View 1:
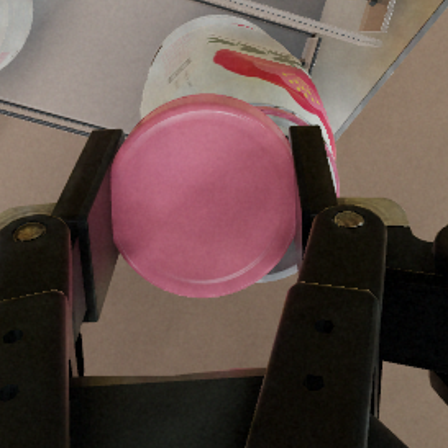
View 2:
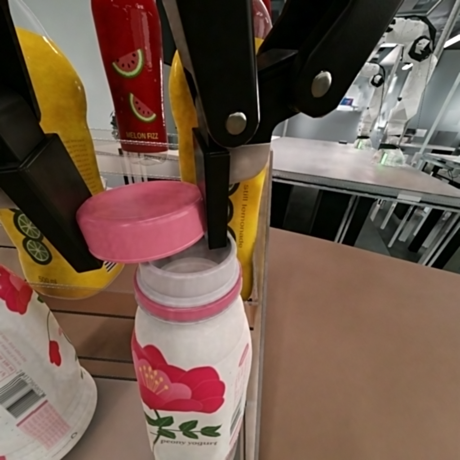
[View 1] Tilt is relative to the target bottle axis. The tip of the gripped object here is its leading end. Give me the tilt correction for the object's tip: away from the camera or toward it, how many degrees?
Toward the camera, 3°
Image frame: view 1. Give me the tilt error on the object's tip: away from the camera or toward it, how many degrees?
Away from the camera, 3°
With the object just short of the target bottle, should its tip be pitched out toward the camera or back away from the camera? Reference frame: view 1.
Out toward the camera
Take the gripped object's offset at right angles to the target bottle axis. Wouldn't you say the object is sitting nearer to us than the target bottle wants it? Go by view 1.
Yes
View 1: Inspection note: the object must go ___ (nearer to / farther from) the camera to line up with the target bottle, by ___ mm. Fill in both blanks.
Farther from, 9 mm
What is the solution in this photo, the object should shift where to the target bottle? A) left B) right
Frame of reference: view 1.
B
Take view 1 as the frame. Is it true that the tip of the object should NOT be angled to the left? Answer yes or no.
no
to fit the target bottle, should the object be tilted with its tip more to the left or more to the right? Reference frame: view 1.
left
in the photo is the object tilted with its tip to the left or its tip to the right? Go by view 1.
right
